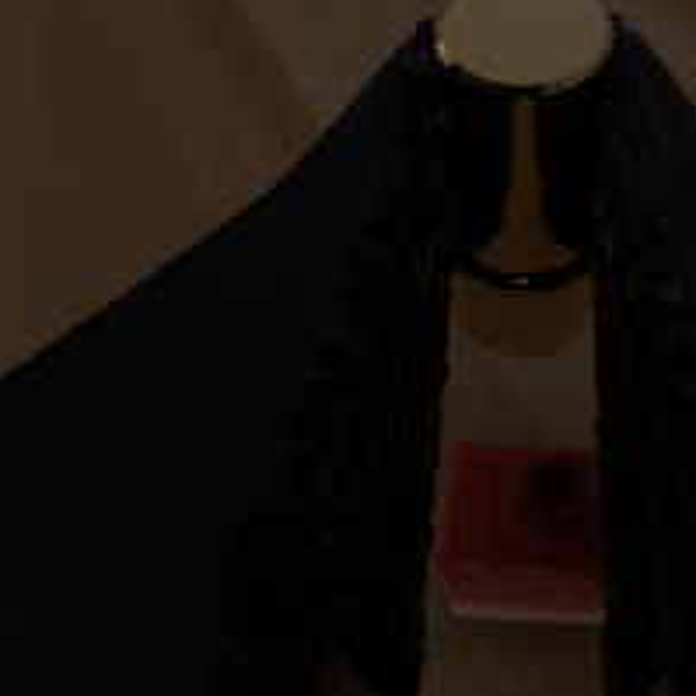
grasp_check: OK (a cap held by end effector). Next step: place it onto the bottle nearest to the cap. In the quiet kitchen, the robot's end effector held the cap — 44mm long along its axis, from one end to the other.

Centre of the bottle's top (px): (554, 487)
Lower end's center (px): (525, 294)
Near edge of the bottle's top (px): (554, 521)
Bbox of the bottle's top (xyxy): [516, 454, 592, 520]
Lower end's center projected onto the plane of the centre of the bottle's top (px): (527, 409)
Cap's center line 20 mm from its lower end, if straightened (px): (524, 197)
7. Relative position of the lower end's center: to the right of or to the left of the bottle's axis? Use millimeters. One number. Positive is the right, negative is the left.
-3.9
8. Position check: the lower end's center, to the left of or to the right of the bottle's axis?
Left
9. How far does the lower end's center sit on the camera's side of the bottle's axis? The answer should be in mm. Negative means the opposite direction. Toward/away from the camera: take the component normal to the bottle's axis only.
-12.3
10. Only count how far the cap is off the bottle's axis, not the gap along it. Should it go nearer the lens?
Yes
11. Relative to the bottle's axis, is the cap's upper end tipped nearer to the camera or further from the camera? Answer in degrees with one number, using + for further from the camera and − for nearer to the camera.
1
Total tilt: 1 deg
